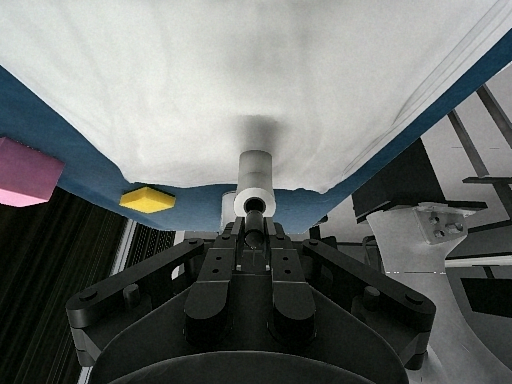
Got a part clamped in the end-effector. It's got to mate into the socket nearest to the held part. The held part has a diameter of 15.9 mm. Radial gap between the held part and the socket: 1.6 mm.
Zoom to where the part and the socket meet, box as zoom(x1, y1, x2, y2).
zoom(180, 160, 300, 280)
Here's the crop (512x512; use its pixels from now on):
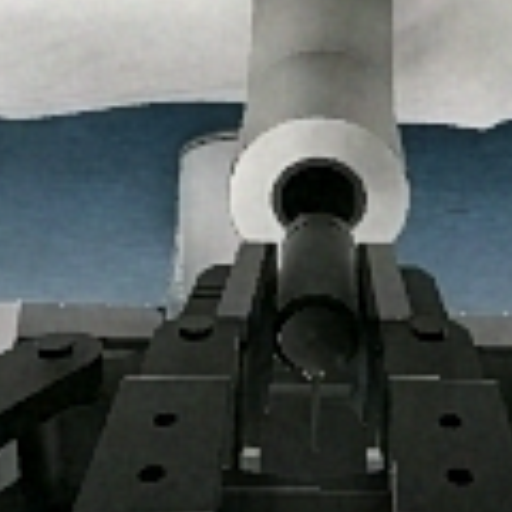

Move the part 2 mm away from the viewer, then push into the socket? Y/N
No. Tilt the part's tail end 12° away from the viewer, pivoting on its leading end. Then make that move, and push it straight in.

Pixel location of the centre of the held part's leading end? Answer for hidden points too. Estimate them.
(318, 246)

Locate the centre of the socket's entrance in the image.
(318, 200)

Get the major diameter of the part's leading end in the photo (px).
73 px

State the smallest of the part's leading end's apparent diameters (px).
69 px

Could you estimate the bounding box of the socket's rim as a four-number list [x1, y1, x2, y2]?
[280, 166, 356, 233]

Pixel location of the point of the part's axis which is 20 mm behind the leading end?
(317, 282)

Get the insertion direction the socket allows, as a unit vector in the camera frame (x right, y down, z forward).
[0.00, -0.41, 0.91]

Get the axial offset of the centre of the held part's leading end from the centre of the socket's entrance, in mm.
25 mm

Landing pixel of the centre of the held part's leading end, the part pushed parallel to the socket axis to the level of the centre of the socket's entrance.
(319, 191)
